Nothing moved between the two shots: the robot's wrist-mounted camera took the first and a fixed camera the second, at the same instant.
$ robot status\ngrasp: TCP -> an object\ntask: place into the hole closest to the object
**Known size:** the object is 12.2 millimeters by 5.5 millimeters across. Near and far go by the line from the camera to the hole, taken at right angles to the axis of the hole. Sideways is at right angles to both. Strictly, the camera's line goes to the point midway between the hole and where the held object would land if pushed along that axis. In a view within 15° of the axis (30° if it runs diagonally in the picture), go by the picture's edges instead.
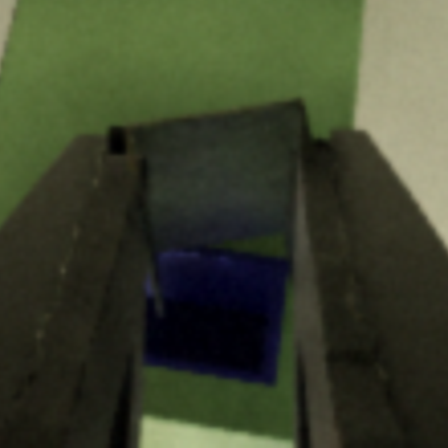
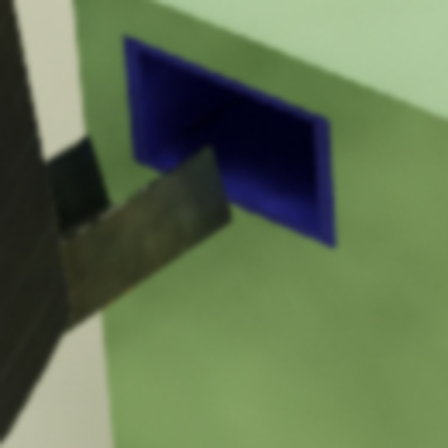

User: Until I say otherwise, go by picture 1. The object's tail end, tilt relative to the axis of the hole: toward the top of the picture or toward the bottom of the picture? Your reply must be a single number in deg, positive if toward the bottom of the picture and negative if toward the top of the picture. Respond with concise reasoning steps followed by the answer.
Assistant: Leading end at (224, 271)
30 mm back along its center line: (220, 169)
If it were straight, that would be at (222, 165)
The difference has a component of 3.7 px toward the bottom of the picture
At about 15.0 px/mm, that's 3.7 / 15.0 = 0.2 mm
Its tail end leans asin(0.2 / 30) = 0° that way
Final answer: 0
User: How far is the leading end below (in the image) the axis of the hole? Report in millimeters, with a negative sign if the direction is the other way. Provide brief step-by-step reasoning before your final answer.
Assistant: Leading end at (224, 271), hole at (180, 304)
Gap along the axis ≈ 3.3 mm
Pushed straight in, it lands at (224, 280)
Its miss has a component of 24.7 px toward the top of the picture
Scale that way ≈ 12.29 px/mm
Offset = 24.7 / 12.29 = 2.0 mm
Final answer: -2.0
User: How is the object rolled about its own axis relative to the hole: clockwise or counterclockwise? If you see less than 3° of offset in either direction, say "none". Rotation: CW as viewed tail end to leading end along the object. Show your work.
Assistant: Across its leading end, its midline runs from (154, 282) to (293, 259)
Matched to the hole, that would run from (155, 260) to (294, 282)
So it's rolled about 17° counterclockwise
Final answer: Counterclockwise
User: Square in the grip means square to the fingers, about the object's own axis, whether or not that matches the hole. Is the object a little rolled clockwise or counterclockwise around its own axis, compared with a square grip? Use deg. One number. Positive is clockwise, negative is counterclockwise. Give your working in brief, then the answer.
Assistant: Across its leading end, its midline runs from (154, 282) to (293, 259)
Square in the fingers, that would run from (154, 269) to (294, 272)
So it's rolled about 10° counterclockwise
Final answer: -10
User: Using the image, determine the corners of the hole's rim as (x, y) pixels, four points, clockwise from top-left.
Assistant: (104, 239), (273, 265), (261, 374), (84, 344)
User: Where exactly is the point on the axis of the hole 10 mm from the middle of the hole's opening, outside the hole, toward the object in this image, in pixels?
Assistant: (177, 277)
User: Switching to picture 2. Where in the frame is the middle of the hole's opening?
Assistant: (228, 140)
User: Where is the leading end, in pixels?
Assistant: (158, 177)
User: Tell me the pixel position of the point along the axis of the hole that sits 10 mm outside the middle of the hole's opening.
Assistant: (127, 208)
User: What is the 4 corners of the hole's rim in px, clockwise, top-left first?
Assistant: (138, 49), (314, 122), (320, 234), (147, 158)
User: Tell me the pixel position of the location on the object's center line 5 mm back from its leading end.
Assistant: (108, 210)
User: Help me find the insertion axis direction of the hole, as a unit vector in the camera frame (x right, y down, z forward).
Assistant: [0.71, -0.42, 0.57]
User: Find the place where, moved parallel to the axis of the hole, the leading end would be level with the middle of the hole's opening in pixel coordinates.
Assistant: (191, 155)
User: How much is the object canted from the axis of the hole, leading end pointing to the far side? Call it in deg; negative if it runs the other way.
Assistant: 1
